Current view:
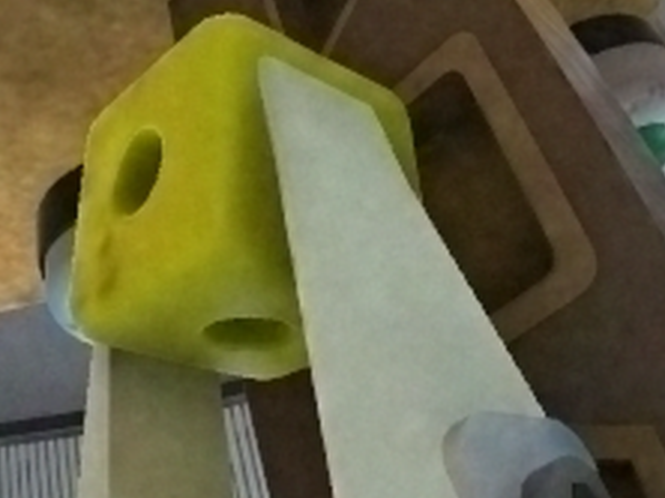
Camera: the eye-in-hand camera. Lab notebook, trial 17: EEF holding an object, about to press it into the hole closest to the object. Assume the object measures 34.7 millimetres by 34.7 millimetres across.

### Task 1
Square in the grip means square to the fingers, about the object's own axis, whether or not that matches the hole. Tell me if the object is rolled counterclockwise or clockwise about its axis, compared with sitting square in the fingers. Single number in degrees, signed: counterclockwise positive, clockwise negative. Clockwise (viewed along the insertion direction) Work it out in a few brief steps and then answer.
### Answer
Across its leading end, its midline runs from (332, 148) to (349, 355)
Square in the fingers, that would run from (319, 158) to (366, 346)
So it's rolled about 11° clockwise
Final answer: -11
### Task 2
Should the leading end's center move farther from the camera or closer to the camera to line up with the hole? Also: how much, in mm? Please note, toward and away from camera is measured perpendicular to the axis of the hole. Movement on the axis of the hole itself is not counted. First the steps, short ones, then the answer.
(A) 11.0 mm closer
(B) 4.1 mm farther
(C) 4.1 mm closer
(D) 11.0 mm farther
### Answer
Leading end at (340, 245), hole at (407, 231)
Gap along the axis ≈ 8.3 mm
Pushed straight in, it lands at (377, 256)
Its miss has a component of 20.1 px farther from the camera
Scale that way ≈ 4.92 px/mm
Offset = 20.1 / 4.92 = 4.1 mm
Final answer: C
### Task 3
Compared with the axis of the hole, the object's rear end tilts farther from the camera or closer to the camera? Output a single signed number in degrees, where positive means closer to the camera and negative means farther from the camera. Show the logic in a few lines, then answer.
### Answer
If it were straight, the object would be seen about 45° from end-on
It's seen about 50° from end-on
Its rear end leans 50 - 45 = 5° farther from the camera, so its leading end points closer to the camera
Final answer: -5
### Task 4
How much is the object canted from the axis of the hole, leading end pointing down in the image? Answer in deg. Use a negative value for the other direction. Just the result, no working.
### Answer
0
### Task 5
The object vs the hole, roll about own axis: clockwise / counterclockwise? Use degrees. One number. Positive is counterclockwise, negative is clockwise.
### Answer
-12
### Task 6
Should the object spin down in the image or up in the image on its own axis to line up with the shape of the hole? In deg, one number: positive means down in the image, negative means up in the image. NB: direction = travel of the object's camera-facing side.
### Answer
-12
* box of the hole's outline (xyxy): [292, 62, 561, 401]
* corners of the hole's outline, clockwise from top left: (292, 201), (456, 62), (561, 266), (351, 401)
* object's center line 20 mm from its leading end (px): (230, 207)
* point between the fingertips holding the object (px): (228, 166)
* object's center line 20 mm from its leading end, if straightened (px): (237, 211)
